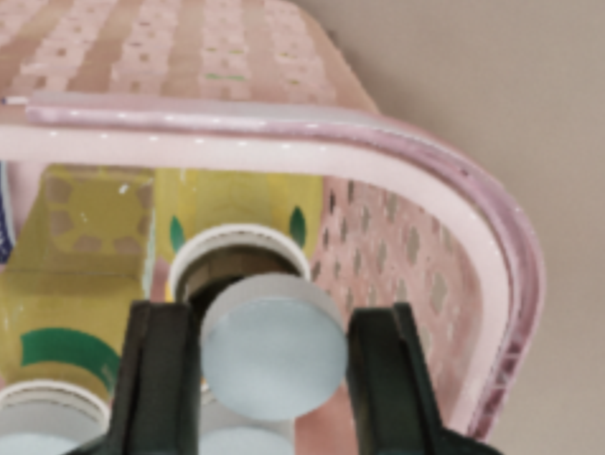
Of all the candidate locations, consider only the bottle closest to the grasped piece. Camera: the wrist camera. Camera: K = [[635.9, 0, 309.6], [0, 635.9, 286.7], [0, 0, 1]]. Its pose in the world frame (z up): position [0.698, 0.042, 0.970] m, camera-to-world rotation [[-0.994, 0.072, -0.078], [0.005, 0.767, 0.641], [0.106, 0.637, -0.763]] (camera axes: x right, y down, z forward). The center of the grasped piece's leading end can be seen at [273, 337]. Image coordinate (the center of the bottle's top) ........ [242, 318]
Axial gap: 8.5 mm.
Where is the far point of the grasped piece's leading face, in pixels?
[276, 395]
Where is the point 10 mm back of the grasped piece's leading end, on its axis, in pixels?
[275, 357]
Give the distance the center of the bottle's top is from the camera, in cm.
18.0 cm
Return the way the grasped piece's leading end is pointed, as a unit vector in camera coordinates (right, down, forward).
[-0.10, -0.45, 0.89]
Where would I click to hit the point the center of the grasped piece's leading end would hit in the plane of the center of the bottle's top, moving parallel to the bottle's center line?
[271, 316]
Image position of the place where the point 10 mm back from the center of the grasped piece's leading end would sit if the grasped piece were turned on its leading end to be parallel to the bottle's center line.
[275, 364]
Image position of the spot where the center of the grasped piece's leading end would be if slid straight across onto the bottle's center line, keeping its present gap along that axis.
[243, 339]
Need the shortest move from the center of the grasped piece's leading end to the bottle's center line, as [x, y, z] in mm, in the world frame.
[8.1, -0.1, 0.0]
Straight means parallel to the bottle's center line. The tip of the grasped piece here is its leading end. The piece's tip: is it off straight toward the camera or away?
Away, by 13°.
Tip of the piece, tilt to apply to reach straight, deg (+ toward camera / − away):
13°
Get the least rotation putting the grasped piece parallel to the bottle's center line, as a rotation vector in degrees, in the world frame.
[-13, 0, 0]
